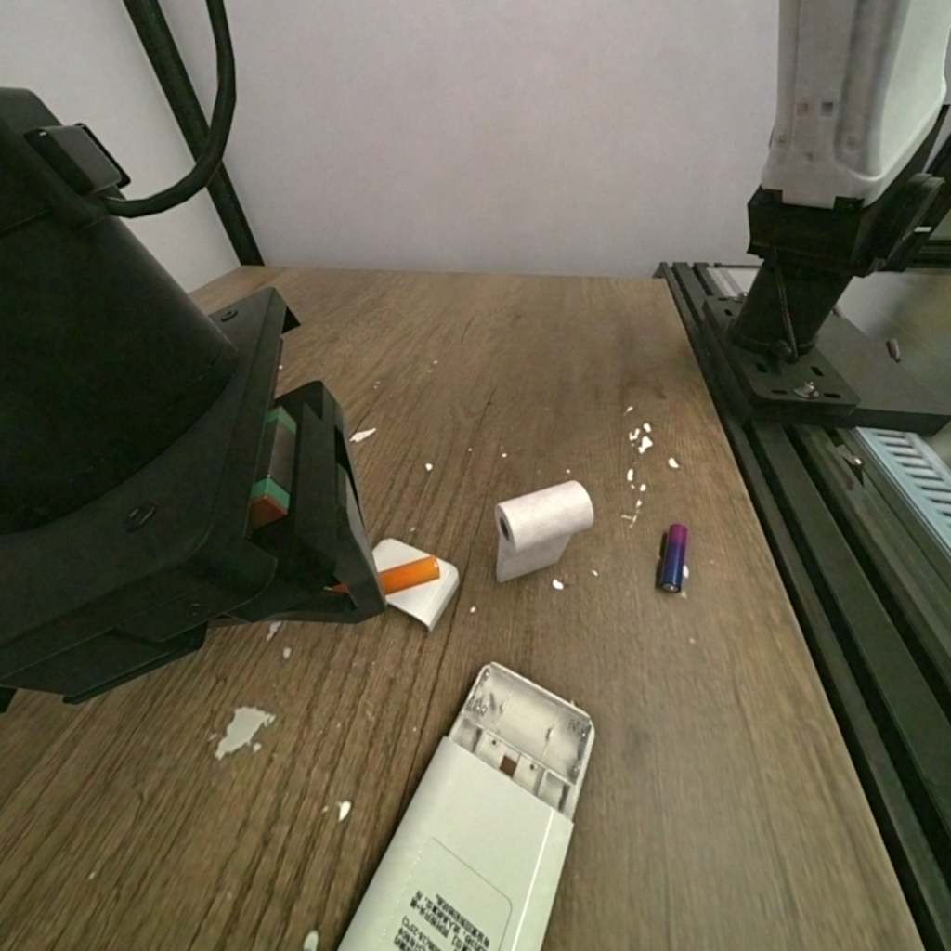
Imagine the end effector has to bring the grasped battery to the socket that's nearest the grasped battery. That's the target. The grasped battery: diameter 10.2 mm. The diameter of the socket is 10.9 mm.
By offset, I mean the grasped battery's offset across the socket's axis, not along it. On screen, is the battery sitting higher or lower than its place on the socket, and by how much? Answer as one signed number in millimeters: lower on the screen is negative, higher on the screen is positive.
-6 mm

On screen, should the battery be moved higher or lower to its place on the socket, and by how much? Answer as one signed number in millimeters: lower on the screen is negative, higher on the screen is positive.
+6 mm

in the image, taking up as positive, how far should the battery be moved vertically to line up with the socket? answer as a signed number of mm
+6 mm

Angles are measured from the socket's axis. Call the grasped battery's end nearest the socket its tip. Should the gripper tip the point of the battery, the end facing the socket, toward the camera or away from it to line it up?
Away from it

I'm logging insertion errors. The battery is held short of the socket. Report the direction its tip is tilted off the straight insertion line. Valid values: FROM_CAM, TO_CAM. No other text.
TO_CAM

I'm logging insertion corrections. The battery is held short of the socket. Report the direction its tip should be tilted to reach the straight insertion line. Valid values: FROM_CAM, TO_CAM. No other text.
FROM_CAM
